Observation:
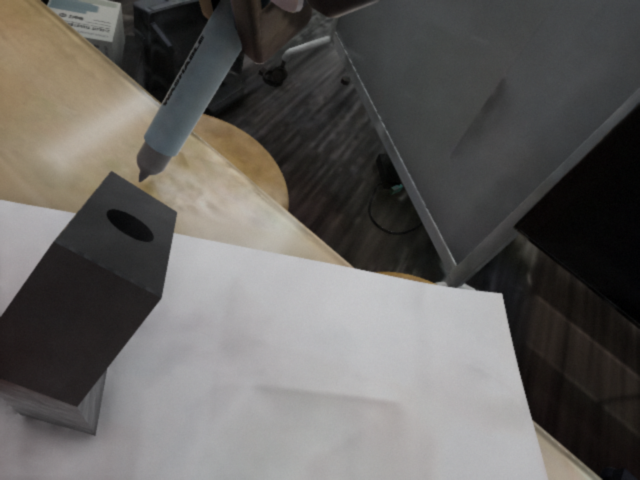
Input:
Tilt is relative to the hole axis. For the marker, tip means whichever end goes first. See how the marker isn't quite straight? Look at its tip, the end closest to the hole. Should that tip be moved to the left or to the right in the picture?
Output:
Left
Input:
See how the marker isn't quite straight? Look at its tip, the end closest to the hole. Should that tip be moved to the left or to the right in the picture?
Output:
Left
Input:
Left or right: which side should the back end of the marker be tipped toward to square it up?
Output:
Right
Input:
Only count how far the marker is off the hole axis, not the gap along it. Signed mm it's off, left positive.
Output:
5.4 mm
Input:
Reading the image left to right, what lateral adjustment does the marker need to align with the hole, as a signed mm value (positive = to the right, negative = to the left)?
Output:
+5.4 mm
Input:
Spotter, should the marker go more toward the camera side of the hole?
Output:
Yes
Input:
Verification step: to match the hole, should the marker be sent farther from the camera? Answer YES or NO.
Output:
NO
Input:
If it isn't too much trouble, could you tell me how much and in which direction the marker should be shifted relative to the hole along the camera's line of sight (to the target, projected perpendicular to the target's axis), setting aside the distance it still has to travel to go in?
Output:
3.9 mm toward the camera
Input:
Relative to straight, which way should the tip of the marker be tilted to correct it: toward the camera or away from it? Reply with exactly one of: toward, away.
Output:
toward
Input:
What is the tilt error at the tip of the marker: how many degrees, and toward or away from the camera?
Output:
15° away from the camera
